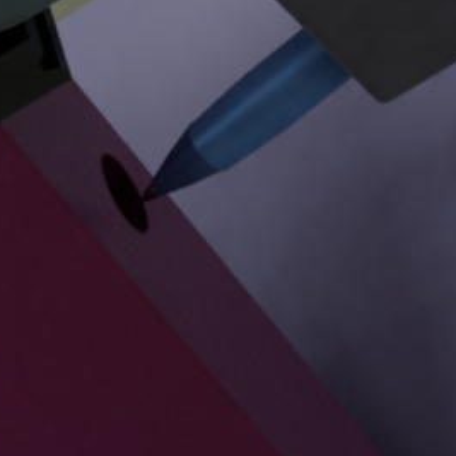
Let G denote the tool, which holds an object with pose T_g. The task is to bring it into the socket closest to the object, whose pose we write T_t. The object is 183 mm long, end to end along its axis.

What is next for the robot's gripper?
Tilt the object's tail end 10° down in the image and 7° away from the camera, pivoting on its leading end. Move the object 1.5 mm up in the image and 4.6 mm away from the camera. Then slide it straight in.

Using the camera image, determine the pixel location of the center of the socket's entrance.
(124, 193)

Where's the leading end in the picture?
(142, 200)

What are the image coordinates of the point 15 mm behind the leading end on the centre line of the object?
(253, 110)

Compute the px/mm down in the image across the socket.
10.0

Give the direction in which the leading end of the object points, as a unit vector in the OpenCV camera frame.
[-0.76, 0.61, 0.22]

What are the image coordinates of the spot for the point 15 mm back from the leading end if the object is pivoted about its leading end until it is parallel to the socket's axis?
(273, 130)
